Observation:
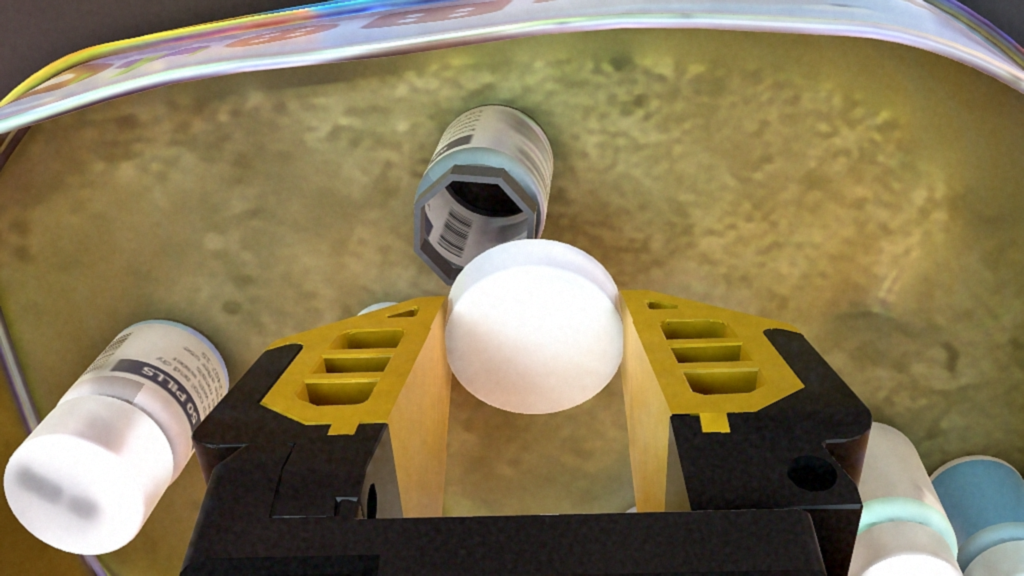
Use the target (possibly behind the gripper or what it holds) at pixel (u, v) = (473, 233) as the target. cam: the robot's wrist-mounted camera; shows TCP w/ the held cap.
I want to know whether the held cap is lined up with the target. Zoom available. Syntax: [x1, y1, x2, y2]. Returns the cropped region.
[330, 60, 830, 560]
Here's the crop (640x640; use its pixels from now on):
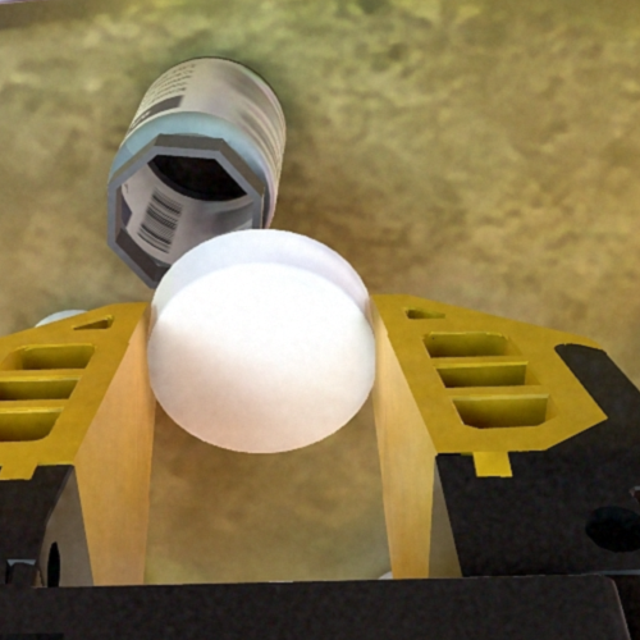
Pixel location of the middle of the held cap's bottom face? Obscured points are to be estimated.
(261, 323)
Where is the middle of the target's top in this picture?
(183, 221)
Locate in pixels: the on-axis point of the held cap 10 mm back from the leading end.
(261, 363)
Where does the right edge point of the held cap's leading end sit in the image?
(369, 341)
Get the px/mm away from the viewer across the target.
5.5
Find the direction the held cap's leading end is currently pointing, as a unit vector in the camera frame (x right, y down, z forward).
[0.01, -0.55, 0.84]
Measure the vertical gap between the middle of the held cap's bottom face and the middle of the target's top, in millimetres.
30
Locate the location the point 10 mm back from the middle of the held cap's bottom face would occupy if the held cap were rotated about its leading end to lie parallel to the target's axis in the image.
(256, 354)
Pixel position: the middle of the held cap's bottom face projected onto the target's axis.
(160, 297)
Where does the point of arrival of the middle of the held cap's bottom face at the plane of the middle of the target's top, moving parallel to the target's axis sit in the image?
(272, 245)
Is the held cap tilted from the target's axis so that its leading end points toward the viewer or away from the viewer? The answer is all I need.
toward
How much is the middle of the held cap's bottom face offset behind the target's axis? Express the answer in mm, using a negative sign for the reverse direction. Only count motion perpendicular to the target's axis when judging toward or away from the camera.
1
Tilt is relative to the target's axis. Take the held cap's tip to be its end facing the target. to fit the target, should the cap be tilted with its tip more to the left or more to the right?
right
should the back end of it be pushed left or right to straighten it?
left
